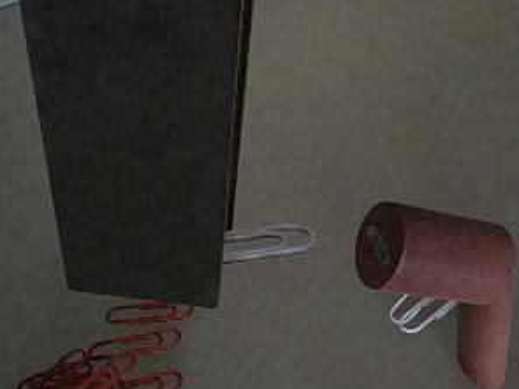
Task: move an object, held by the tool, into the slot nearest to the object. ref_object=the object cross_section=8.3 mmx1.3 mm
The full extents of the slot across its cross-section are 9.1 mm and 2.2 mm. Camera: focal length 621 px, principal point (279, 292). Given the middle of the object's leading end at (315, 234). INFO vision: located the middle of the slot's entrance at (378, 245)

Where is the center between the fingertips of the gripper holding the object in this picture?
(156, 251)

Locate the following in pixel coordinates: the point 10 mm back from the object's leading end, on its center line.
(265, 242)

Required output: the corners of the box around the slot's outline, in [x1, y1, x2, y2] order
[369, 228, 387, 262]

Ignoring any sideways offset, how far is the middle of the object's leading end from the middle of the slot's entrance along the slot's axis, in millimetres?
14.3 mm

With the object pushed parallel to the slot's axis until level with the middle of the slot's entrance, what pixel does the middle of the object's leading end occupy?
(379, 245)

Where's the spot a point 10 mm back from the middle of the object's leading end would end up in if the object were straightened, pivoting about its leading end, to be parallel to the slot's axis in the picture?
(266, 226)

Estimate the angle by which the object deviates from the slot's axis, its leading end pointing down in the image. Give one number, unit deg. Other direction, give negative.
-17

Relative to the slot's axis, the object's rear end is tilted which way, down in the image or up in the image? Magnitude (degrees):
Down, 17°

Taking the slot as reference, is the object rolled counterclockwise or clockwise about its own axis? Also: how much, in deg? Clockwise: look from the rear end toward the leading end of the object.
Counterclockwise, 2°

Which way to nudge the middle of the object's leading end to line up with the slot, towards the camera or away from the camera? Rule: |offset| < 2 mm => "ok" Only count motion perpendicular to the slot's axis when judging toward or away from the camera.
ok

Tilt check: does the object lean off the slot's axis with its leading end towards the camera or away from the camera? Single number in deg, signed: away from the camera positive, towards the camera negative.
-3

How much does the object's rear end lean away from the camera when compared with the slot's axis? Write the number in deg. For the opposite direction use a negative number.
3
